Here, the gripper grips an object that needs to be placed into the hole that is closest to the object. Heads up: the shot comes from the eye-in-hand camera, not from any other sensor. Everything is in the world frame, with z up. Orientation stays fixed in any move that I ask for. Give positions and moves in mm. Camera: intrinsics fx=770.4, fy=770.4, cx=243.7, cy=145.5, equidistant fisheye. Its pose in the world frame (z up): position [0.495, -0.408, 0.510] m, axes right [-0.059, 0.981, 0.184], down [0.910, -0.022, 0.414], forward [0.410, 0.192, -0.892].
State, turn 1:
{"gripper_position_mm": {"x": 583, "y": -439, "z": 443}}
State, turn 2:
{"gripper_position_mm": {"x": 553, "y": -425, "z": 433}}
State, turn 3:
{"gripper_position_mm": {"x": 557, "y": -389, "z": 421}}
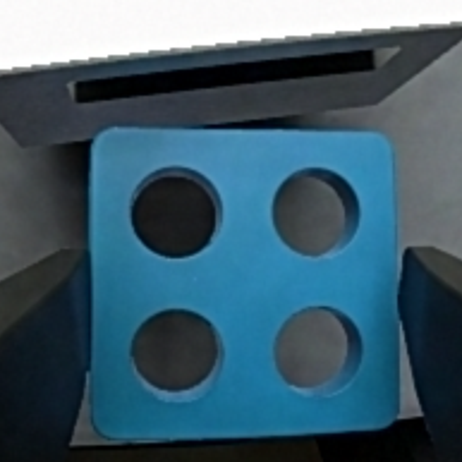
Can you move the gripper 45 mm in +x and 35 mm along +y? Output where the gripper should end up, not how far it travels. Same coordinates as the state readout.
{"x": 602, "y": -354, "z": 421}
